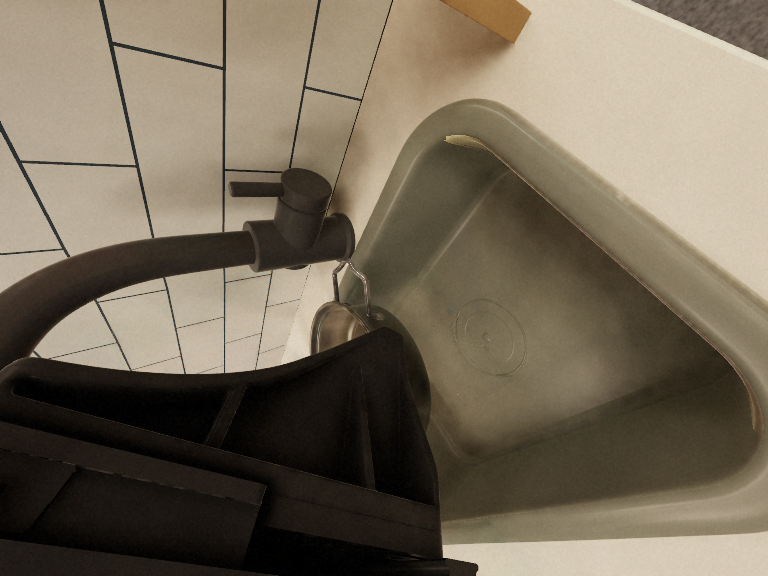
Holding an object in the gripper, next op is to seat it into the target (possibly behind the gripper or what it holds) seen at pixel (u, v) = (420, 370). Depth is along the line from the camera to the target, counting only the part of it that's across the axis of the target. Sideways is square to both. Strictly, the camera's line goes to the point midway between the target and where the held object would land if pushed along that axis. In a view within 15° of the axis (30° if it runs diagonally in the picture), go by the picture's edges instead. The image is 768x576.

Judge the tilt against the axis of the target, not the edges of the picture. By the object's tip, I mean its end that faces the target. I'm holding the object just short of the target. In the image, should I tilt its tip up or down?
Up

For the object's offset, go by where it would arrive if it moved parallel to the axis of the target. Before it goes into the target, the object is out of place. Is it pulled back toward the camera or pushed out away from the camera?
Pushed out

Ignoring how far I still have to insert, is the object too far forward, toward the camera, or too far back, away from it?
It's too far back.

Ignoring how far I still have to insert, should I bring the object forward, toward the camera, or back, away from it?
I should bring it forward.

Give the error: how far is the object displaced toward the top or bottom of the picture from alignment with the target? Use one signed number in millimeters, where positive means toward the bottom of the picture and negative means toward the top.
-8.7 mm
